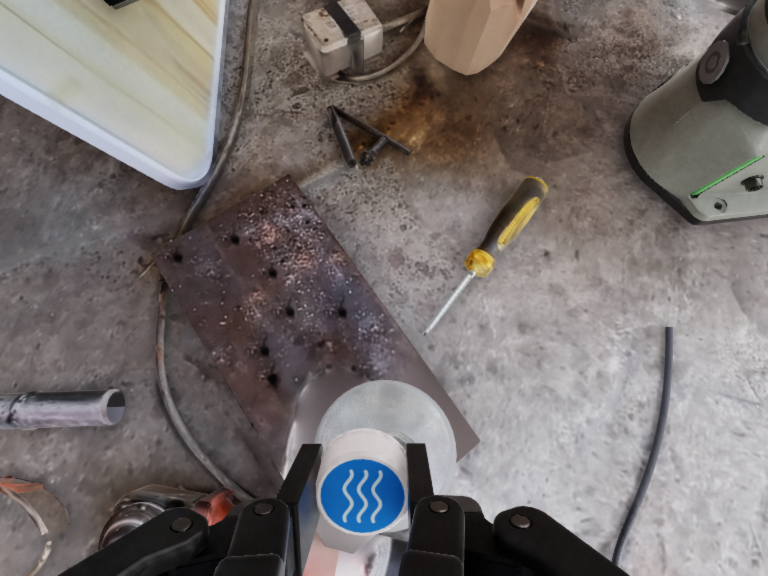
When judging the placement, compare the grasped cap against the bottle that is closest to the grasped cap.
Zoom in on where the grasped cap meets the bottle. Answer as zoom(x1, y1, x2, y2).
zoom(250, 346, 480, 576)
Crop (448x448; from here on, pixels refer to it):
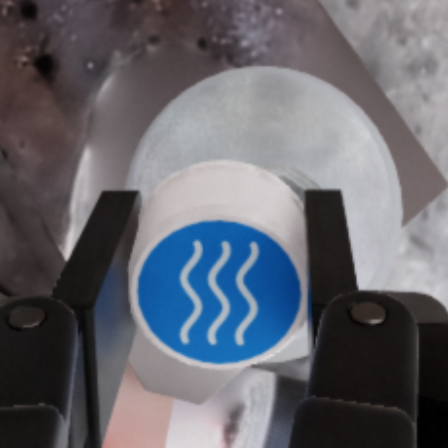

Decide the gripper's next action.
Swing the grasped cap's back end 2° right and 27° toward the top of the picture, pivoting on its leading end. Move the grasped cap 9.2 mm right. Then slide it straight on.
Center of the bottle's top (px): x=273, y=239
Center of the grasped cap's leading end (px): x=223, y=241
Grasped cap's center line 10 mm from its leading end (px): x=219, y=277
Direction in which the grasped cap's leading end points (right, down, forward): [0.02, -0.21, 0.98]

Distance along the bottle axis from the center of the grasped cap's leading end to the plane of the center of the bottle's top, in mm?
Hard to tell when looking along the axis: about 2 to 21 mm. A side view would settle it.
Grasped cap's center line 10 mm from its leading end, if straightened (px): x=222, y=249
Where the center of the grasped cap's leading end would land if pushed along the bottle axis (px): x=224, y=233
